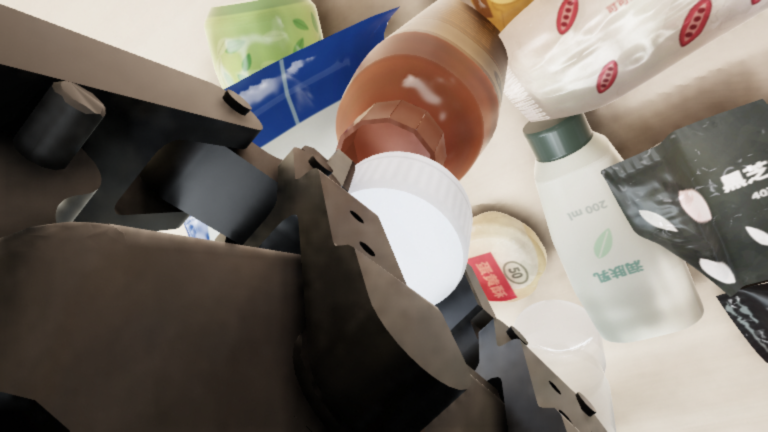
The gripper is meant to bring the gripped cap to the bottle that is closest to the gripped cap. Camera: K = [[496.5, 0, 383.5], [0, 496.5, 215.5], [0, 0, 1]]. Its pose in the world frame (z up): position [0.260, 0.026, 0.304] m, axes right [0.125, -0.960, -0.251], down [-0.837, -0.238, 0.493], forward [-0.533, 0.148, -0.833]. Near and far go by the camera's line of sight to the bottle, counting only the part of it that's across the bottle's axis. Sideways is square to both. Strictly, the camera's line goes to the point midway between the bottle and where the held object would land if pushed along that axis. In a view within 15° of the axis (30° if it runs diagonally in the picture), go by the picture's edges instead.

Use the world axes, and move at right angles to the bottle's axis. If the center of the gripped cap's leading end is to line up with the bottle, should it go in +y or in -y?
+y

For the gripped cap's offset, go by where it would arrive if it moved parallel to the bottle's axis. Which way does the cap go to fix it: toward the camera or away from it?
Toward the camera, 1.1 mm.

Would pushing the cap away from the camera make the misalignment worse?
Yes

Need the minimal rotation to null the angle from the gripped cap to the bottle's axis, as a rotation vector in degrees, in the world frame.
[-2, -1, 0]

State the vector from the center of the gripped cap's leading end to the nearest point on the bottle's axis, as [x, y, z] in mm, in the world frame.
[4.1, 10.0, 0.0]
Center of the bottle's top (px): (384, 169)
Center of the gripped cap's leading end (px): (403, 213)
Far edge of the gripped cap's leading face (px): (376, 261)
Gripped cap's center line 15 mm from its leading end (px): (392, 242)
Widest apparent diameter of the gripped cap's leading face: 138 px
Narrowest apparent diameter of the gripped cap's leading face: 117 px
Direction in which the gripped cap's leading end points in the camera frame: [0.21, -0.49, 0.84]
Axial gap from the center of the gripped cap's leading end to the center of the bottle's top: 15.5 mm
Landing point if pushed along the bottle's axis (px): (414, 188)
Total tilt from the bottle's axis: 2°
